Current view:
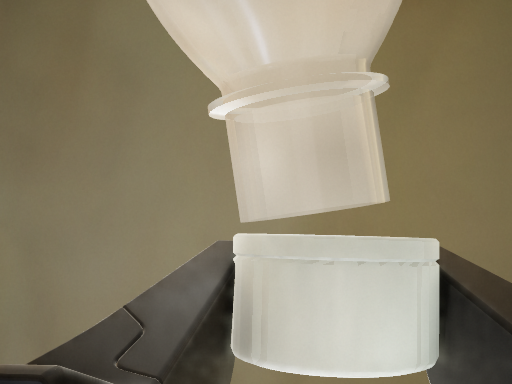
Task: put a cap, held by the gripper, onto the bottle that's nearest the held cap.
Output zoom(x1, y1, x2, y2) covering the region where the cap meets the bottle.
zoom(130, 84, 430, 384)
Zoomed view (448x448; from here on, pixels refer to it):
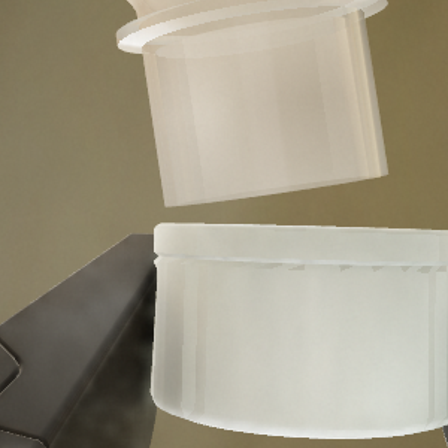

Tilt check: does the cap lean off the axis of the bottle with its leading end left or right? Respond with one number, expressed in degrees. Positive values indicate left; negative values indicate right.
-9

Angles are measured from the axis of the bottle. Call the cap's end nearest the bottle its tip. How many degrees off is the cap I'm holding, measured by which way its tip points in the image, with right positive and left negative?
9°

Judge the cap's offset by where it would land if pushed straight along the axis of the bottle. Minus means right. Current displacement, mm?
-2.6 mm

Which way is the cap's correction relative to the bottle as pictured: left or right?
Left

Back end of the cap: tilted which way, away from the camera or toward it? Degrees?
Toward the camera, 4°

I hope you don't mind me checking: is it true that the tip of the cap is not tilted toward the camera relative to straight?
Yes

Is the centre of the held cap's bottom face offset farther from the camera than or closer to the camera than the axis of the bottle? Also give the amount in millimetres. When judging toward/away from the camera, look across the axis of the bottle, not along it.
Unclear from this view: probably between 19.0 mm closer and 7.0 mm farther. I'd look again from closer, or from another side.

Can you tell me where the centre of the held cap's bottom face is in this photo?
(304, 227)

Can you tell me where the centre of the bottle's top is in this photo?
(275, 190)

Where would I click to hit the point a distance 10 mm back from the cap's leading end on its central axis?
(303, 321)

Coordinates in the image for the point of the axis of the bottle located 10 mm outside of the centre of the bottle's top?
(288, 280)

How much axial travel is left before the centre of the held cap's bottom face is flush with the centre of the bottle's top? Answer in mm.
4.3 mm

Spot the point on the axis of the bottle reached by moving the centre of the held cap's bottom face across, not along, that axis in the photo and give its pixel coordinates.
(281, 229)

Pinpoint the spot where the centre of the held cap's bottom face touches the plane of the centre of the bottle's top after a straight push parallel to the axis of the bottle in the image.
(299, 188)

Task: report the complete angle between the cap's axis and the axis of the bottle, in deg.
10
